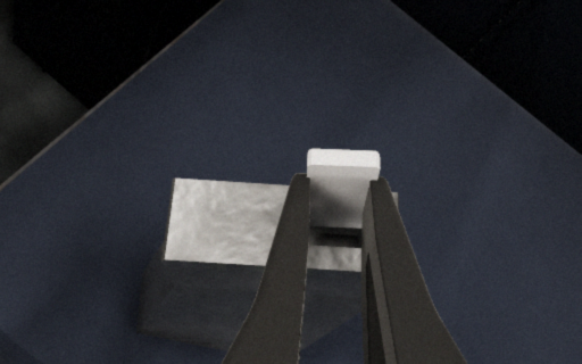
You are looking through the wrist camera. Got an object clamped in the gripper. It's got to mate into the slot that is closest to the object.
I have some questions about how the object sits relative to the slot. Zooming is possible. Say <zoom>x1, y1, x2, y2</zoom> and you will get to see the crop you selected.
<zoom>270, 120, 420, 270</zoom>
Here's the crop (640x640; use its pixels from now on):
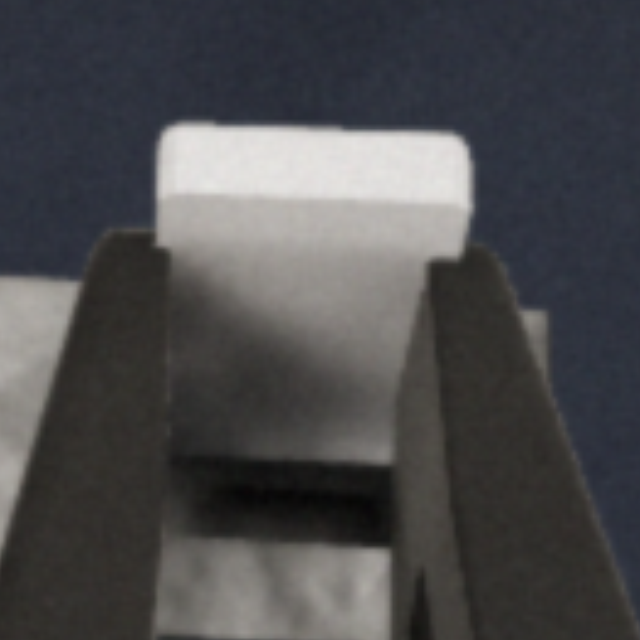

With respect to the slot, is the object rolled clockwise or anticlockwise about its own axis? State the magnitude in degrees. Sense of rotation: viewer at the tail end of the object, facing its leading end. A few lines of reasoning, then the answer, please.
Across its leading end, its midline runs from [149, 420] to [408, 431]
Matched to the slot, that would run from [149, 420] to [408, 430]
So it's rolled about 0°
Final answer: 0 deg

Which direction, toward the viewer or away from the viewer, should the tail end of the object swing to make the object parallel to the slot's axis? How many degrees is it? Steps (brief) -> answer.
If it were straight, the object would be seen about 21° from end-on
It's seen about 26° from end-on
Its tail end leans 26 - 21 = 5° away from the viewer, so its leading end points toward the viewer
Final answer: Toward, 5 deg

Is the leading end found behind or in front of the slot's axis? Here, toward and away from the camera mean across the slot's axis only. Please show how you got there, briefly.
Leading end at [278, 425], slot at [257, 463]
Gap along the axis ≈ 2.1 mm
Pushed straight in, it lands at [274, 438]
Its miss has a component of 29.1 px away from the viewer
Scale that way ≈ 17.01 px/mm
Offset = 29.1 / 17.01 = 1.7 mm
Final answer: Behind

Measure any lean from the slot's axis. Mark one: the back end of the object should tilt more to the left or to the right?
right

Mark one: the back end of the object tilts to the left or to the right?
left

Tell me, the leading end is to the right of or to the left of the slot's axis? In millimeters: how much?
Right, 0.5 mm
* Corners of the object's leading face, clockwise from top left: [150, 387], [408, 398], [409, 464], [148, 454]
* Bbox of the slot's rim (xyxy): [80, 377, 429, 551]
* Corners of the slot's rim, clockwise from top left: [88, 377], [428, 399], [429, 551], [80, 530]
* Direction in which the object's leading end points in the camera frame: [0.00, 0.48, 0.88]
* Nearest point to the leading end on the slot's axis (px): [261, 451]
